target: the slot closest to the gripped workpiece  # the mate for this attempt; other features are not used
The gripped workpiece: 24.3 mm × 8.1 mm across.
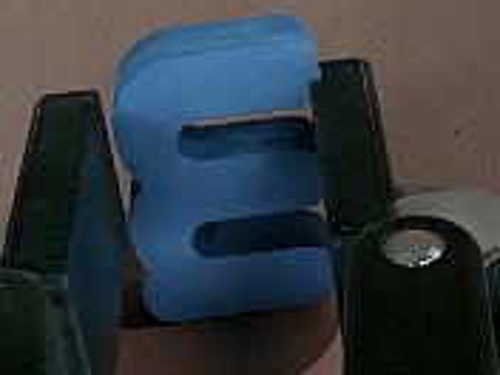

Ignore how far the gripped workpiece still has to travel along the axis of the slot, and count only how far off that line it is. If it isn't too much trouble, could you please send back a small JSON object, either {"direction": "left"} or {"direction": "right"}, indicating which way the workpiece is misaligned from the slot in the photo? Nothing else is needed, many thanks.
{"direction": "right"}
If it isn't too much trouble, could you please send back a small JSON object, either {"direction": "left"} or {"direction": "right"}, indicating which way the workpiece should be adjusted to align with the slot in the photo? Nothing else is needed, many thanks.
{"direction": "left"}
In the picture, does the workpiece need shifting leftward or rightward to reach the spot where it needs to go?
It needs shifting leftward.
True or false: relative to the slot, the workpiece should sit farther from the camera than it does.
True
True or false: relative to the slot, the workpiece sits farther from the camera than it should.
False
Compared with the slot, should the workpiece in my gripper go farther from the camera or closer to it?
It should go farther from the camera.
